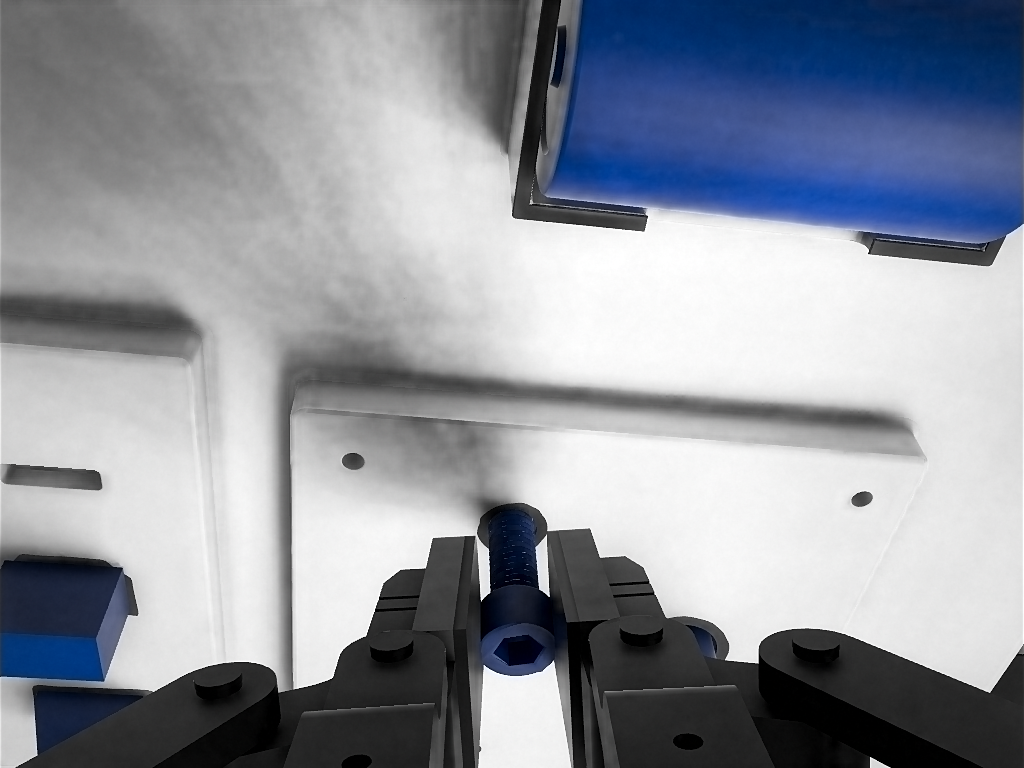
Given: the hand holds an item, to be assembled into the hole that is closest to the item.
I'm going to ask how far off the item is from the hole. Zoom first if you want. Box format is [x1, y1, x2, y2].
[370, 450, 620, 700]
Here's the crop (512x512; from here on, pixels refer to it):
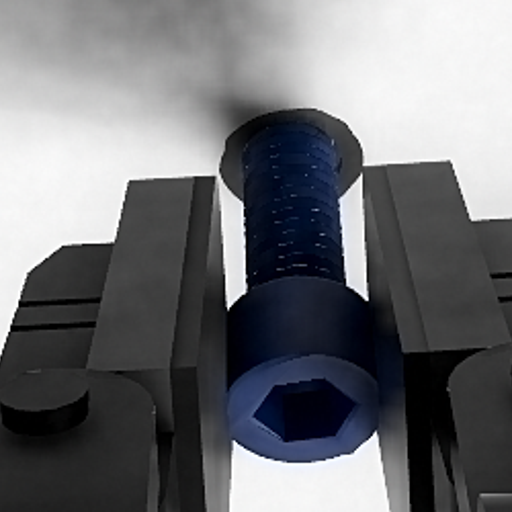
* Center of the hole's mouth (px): (292, 162)
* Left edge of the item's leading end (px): (241, 155)
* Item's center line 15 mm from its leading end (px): (296, 280)
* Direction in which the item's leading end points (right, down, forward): [-0.04, -0.57, 0.82]
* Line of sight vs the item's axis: 43.0°
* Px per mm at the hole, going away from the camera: 8.1
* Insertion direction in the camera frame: [-0.03, -0.60, 0.80]
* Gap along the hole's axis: 0.5 mm
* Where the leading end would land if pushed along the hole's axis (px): (288, 149)
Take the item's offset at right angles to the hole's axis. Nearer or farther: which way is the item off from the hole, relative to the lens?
Nearer
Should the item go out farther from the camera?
Yes
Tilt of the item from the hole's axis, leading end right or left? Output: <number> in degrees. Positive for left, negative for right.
0.6
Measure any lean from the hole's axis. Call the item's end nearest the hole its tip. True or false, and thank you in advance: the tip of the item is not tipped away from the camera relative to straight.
False
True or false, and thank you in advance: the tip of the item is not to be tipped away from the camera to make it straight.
True
